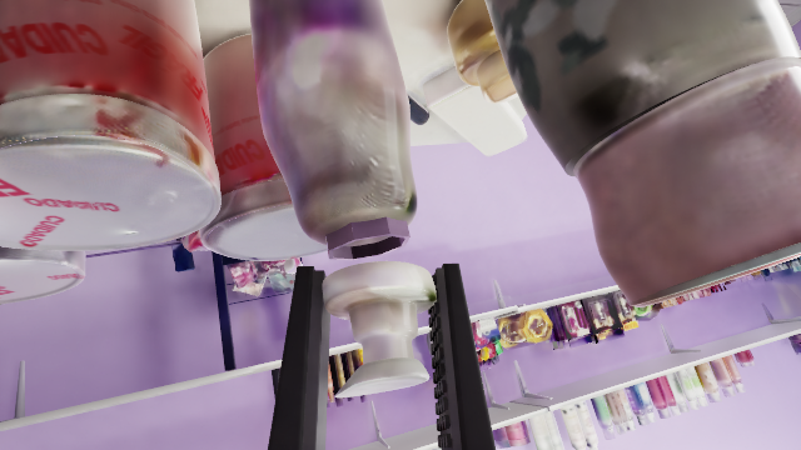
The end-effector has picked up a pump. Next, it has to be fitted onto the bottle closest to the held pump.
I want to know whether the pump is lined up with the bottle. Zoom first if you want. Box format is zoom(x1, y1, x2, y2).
zoom(250, 160, 520, 430)
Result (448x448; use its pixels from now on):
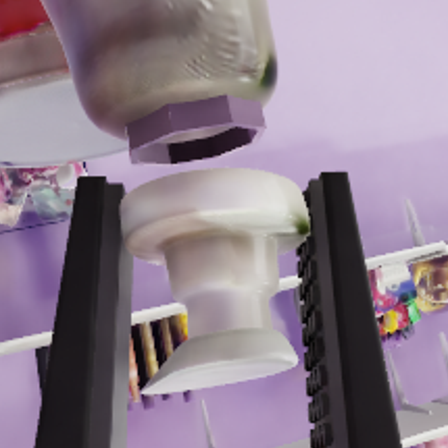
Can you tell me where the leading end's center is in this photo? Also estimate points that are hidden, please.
x=211, y=200
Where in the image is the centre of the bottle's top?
x=197, y=147
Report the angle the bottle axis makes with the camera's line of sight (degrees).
76
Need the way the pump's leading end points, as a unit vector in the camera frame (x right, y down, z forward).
[-0.09, -0.89, 0.45]
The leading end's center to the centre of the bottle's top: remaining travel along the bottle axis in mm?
11 mm
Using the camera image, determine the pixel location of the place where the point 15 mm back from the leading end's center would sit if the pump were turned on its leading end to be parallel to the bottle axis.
x=230, y=288
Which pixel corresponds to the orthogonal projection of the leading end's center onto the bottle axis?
x=210, y=206
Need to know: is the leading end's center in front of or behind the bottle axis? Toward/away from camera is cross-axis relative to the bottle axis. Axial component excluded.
in front
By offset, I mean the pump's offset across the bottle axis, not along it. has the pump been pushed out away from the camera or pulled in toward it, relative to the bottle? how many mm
pulled in toward the camera, 6 mm
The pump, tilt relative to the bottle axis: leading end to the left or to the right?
right
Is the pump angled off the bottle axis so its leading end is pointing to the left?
no
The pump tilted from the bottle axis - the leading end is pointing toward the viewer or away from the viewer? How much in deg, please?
10 degrees away
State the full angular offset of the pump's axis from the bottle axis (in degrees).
13
